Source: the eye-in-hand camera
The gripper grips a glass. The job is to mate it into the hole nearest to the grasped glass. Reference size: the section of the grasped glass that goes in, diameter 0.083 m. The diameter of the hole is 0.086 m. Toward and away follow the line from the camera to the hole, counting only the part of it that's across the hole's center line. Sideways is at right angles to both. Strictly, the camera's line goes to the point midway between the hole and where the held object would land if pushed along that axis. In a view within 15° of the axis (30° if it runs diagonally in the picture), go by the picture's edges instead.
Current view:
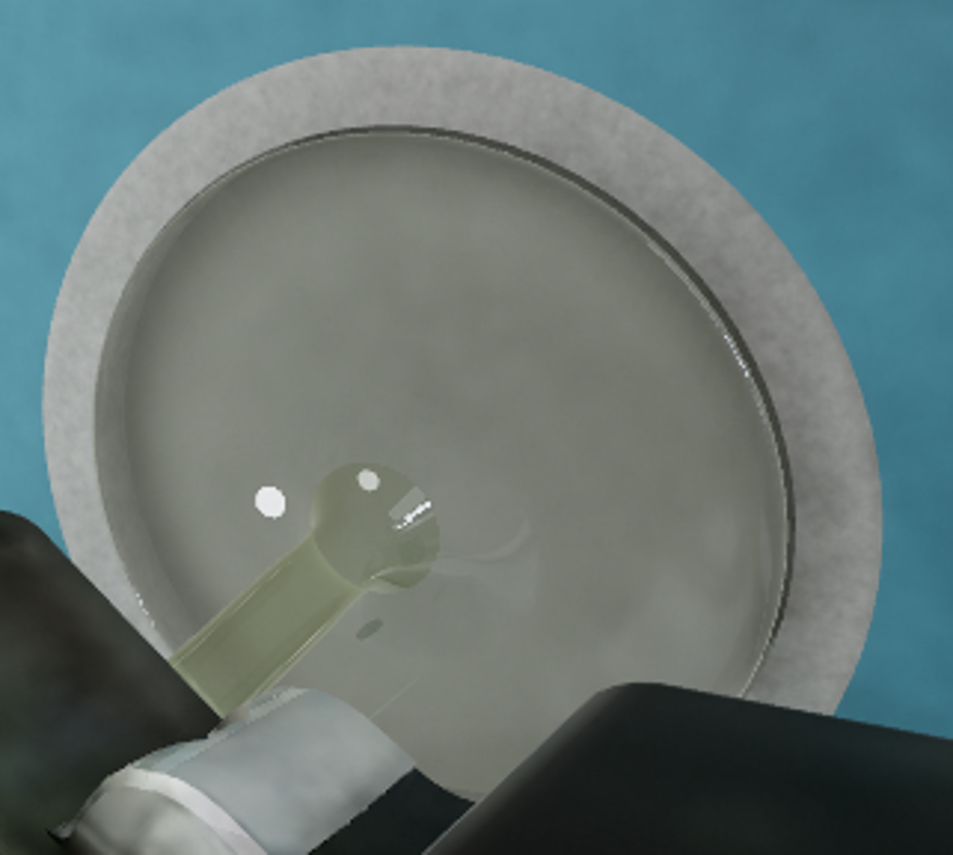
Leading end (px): [403, 500]
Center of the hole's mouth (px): [401, 501]
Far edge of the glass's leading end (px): [205, 687]
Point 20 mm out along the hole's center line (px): [329, 570]
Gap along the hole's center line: 2.3 mm
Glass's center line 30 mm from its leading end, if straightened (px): [285, 612]
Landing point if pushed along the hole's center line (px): [410, 493]
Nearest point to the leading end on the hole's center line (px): [394, 508]
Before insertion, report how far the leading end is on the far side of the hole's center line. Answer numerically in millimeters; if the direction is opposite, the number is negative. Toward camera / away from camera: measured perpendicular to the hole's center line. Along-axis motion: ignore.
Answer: -1.6
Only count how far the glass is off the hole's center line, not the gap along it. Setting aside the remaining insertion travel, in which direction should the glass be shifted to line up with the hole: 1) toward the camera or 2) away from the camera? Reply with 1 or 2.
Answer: 2
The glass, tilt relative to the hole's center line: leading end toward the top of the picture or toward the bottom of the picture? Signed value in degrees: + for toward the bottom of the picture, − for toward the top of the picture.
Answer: 0
